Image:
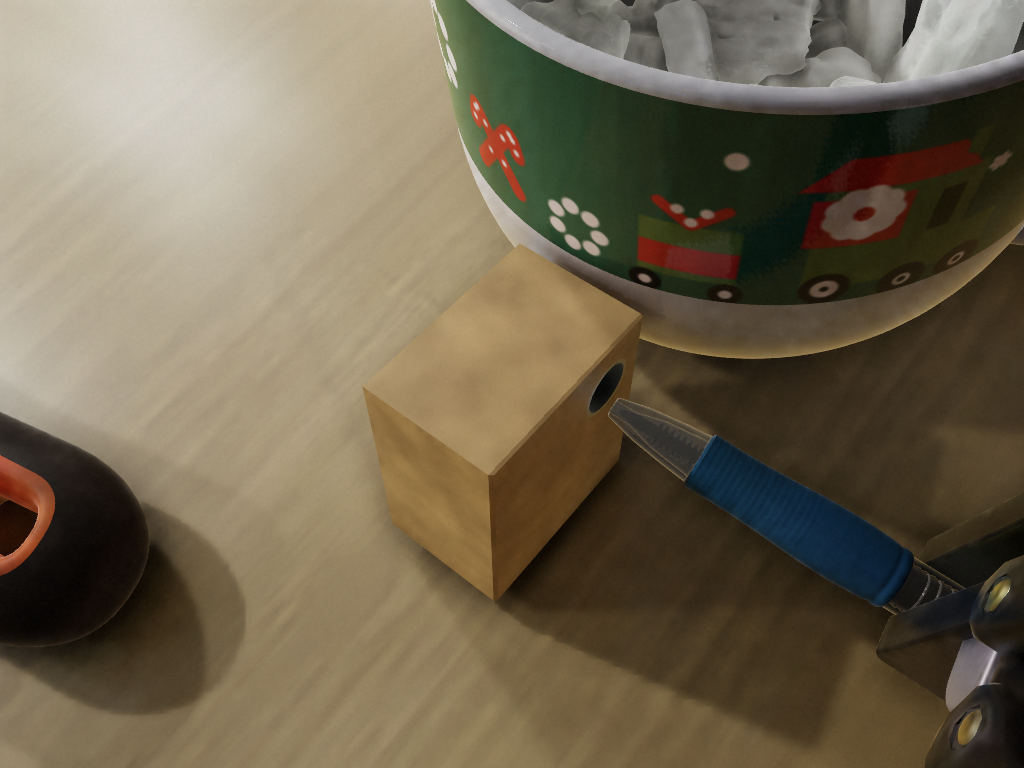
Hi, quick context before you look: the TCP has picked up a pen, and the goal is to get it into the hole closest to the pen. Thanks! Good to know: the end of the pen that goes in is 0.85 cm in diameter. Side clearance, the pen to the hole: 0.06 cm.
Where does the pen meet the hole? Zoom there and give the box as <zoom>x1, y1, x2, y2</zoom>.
<zoom>560, 300, 780, 520</zoom>
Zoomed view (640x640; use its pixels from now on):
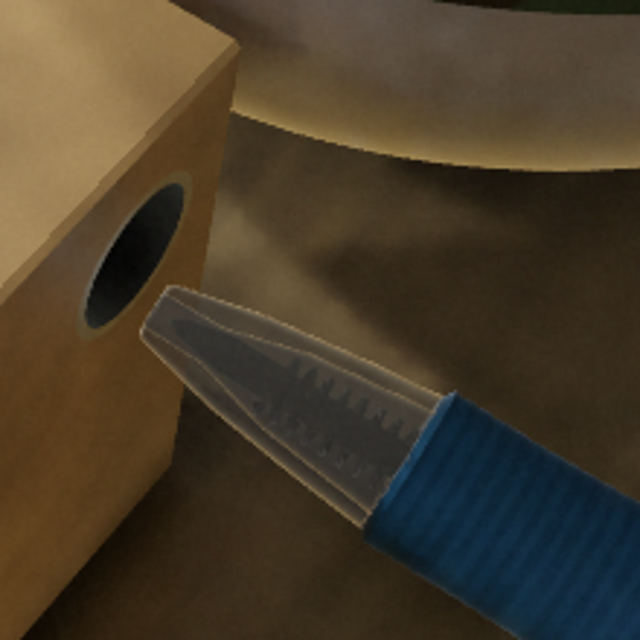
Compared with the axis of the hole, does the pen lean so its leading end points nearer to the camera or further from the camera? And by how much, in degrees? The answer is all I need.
nearer, 12°
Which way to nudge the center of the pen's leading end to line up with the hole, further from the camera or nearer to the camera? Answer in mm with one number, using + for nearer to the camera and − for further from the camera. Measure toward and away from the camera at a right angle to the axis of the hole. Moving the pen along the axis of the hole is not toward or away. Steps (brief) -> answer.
Leading end at (153, 309), hole at (135, 256)
Gap along the axis ≈ 1.7 mm
Pushed straight in, it lands at (130, 294)
Its miss has a component of 16.8 px further from the camera
Scale that way ≈ 4.87 px/mm
Offset = 16.8 / 4.87 = 3.4 mm
Answer: 3.4
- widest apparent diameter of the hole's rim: 169 px
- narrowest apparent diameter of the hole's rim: 49 px
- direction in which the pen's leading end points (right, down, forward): [-0.83, -0.53, 0.17]
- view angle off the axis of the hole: 73°
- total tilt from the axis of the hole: 12°
